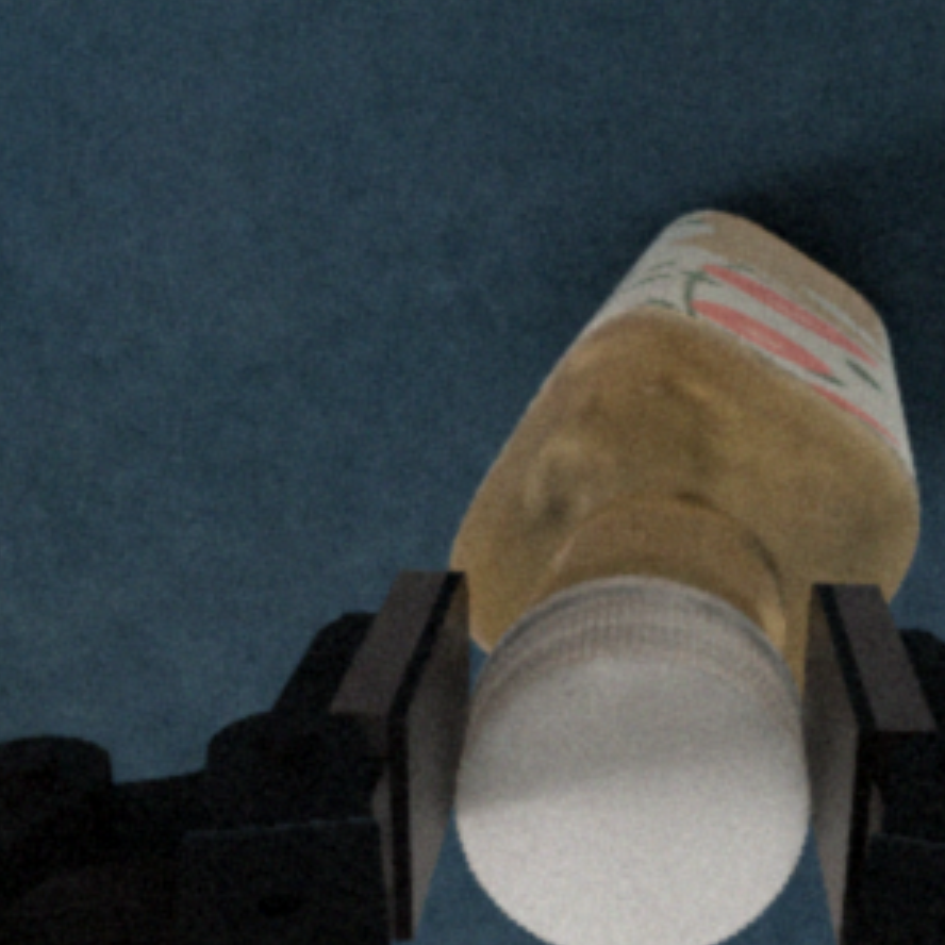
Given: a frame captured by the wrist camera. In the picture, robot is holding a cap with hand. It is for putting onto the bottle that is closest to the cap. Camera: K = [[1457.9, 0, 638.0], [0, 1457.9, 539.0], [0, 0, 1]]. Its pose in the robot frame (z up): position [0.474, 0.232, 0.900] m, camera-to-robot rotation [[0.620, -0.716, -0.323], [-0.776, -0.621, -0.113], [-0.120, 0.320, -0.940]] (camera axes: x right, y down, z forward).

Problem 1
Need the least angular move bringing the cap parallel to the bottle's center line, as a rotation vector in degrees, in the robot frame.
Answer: [-5, -4, 0]

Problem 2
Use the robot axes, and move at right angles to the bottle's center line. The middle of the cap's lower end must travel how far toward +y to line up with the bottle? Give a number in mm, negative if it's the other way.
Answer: 2

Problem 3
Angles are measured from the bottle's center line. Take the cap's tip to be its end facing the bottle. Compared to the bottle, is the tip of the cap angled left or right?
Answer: Left.

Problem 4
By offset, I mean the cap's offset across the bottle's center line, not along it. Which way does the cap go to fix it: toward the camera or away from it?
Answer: Toward the camera, 3 mm.

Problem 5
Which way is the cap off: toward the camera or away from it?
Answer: Away from the camera, 3 mm.

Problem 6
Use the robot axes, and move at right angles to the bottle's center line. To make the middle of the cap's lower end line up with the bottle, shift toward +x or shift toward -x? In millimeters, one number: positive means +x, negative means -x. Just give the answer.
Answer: 2

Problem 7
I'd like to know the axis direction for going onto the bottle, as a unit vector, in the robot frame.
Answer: [0.00, 0.00, -1.00]

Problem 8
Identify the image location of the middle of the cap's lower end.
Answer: (635, 732)

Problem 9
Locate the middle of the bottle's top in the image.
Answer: (643, 679)

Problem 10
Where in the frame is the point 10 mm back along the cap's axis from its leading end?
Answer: (633, 774)

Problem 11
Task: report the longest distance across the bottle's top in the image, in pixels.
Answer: 274

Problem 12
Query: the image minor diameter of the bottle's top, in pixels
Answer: 247

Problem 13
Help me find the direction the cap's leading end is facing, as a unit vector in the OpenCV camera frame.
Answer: [0.02, -0.33, 0.95]

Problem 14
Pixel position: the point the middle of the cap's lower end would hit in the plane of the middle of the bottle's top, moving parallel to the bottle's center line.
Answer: (642, 703)
